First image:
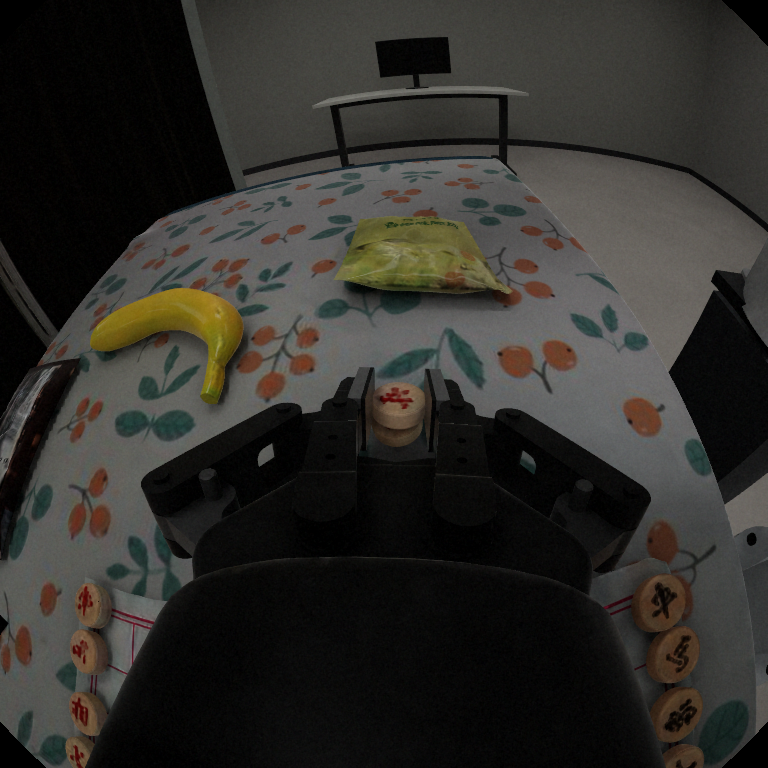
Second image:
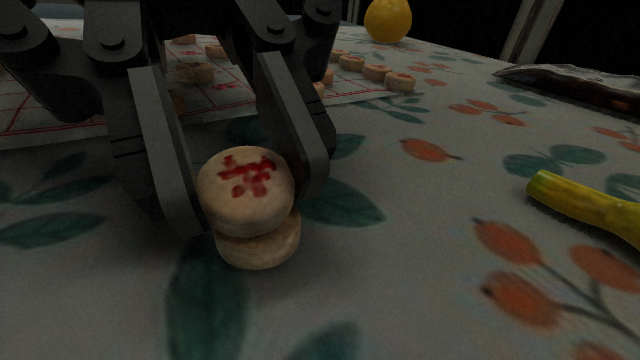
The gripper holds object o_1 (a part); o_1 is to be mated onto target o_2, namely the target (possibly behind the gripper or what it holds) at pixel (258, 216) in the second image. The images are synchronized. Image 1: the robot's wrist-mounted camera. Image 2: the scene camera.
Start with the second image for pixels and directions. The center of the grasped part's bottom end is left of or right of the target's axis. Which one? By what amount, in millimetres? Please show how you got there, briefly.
Bottom at (249, 199), target at (258, 216)
Gap along the axis ≈ 5.1 mm
Pushed straight on, it lands at (250, 212)
Its miss has a component of 7.9 px left
Scale that way ≈ 3.56 px/mm
Offset = 7.9 / 3.56 = 2.2 mm
=> 2.2 mm left
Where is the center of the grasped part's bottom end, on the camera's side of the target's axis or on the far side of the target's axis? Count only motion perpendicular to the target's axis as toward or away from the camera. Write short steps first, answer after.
The second image: bottom at (249, 199), target at (258, 216)
The first image: bottom at (398, 413), target at (396, 415)
Let g be the gap along the axis, d the offset away from the second image's camera, and s the offset to the right in the second image
s ≈ -2.2 mm
In the second image it looks 4.9 mm out along the axis: 0.74 g + 0.67 d + 0.01 s = 4.9
In the first image it looks 1.0 mm out along the axis: 0.57 g - 0.76 d + 0.32 s = 1.0
Solving: g = 5.2 mm, d = 1.6 mm
=> far side
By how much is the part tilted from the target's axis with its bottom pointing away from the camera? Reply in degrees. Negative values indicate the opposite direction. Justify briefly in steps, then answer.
If it were straight, the part would be seen about 51° from end-on
It's seen about 34° from end-on
Its tail end leans 51 - 34 = 17° towards the camera, so its bottom points away from the camera
=> 17
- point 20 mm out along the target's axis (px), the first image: (391, 389)
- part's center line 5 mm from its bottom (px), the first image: (398, 404)
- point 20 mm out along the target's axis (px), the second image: (255, 155)
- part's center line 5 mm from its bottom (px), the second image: (247, 188)
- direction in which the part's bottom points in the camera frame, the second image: [-0.12, 0.61, 0.78]
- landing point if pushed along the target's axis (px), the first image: (399, 419)
